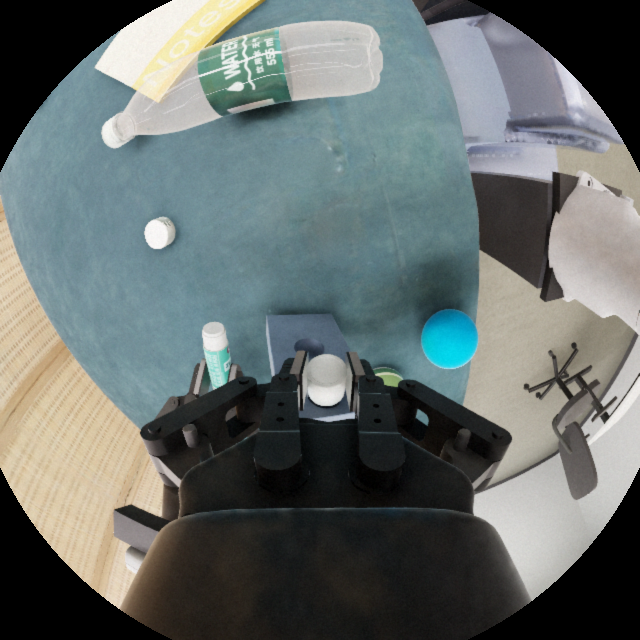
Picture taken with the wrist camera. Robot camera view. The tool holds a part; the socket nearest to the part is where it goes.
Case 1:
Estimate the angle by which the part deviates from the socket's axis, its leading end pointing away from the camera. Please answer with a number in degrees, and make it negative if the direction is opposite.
12
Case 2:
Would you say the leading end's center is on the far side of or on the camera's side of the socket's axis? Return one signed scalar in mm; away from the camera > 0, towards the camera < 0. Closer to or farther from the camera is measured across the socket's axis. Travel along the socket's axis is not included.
0.6
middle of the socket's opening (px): (325, 393)
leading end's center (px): (326, 390)
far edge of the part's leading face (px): (329, 375)
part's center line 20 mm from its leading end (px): (326, 374)
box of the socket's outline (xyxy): [306, 379, 343, 408]
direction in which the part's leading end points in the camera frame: [0.01, 0.72, 0.69]
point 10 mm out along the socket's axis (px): (327, 384)
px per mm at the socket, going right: 1.4
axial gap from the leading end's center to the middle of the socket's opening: 3.3 mm
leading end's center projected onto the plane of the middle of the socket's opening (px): (325, 393)
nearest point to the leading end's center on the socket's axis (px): (325, 390)
